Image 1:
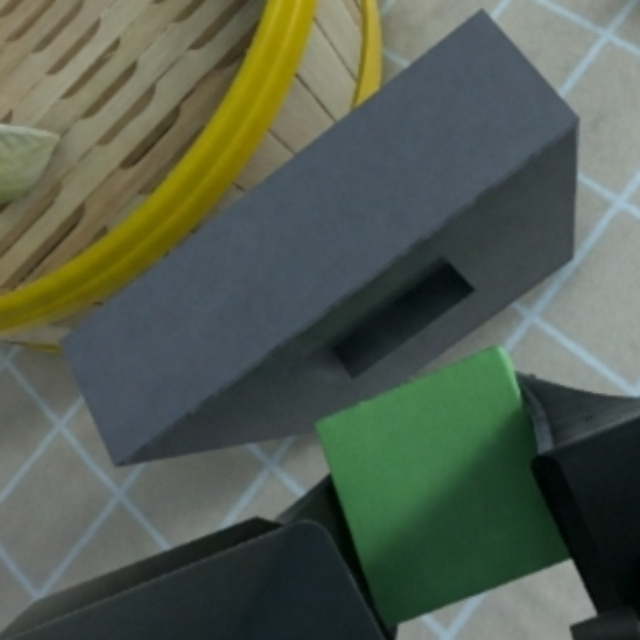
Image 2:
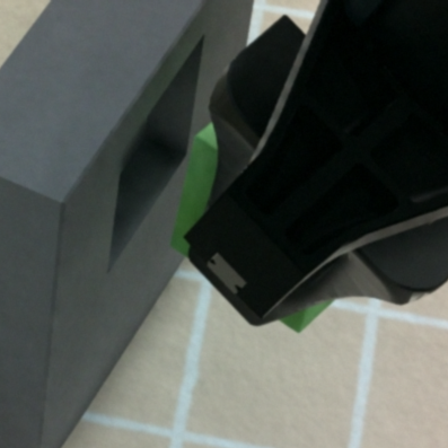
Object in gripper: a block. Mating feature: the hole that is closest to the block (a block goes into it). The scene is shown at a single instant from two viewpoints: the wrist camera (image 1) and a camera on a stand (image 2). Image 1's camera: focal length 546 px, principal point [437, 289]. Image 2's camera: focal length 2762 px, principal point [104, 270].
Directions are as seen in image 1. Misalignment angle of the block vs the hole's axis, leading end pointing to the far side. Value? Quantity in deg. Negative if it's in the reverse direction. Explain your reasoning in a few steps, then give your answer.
If it were straight, the block would be seen about 81° from end-on
It's seen about 86° from end-on
Its back end leans 86 - 81 = 5° to the far side, so its leading end points to the near side
Answer: -5
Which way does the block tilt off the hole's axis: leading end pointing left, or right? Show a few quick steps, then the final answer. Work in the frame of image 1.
Leading end at [422, 383]
30 mm back along its center line: [482, 536]
If it were straight, that would be at [512, 521]
The difference has a component of 33.7 px left
At about 5.53 px/mm, that's 33.7 / 5.53 = 6.1 mm
Its back end leans asin(6.1 / 30) = 12° that way, so its leading end points right
Answer: Right
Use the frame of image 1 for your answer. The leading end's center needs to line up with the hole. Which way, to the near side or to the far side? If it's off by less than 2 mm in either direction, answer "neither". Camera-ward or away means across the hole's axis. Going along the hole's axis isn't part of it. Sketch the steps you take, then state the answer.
Image 1: leading end at [422, 383], hole at [389, 328]
Image 2: leading end at [230, 149], hole at [155, 154]
Let g be the gap along the axis, d the offset away from image 1's camera, and s the offset to the right in image 1
s ≈ -0.4 mm
In image 1 it looks 12.7 mm out along the axis: 0.96 g + 0.26 d = 12.7
In image 2 it looks -7.0 mm across the axis (down is positive): 0.8 d - 0.6 s = -7.0
Solving: g = 15.7 mm, d = -9.0 mm
Answer: Far side
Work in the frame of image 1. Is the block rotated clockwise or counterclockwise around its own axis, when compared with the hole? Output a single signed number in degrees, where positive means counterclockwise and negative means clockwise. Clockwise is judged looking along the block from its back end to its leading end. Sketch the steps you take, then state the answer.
Across its leading end, its midline runs from [344, 416] to [504, 349]
Matched to the hole, that would run from [345, 416] to [503, 349]
So it's rolled about 2° clockwise
Answer: -2
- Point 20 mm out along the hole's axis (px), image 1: [439, 405]
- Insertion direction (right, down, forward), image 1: [-0.55, -0.79, 0.27]
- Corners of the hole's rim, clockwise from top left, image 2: [204, 32], [186, 155], [107, 274], [122, 152]
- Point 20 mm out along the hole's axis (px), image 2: [241, 190]
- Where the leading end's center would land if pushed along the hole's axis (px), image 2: [162, 121]
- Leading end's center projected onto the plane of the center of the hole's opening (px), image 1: [381, 319]
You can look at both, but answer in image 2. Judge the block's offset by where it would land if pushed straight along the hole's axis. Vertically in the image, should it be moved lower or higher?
Lower
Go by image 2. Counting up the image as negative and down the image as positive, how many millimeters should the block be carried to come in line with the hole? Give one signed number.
+7.0 mm
